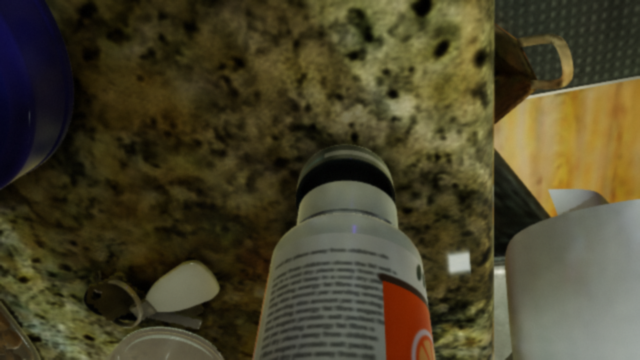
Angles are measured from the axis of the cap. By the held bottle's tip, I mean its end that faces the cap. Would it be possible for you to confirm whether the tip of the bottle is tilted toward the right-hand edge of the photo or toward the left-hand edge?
It is tilted toward the right-hand edge.
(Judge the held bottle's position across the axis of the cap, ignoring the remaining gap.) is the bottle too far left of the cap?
no
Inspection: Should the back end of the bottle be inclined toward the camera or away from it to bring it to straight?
The back end should be inclined 16° toward the camera.
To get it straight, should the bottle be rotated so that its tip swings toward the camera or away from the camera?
Away from the camera
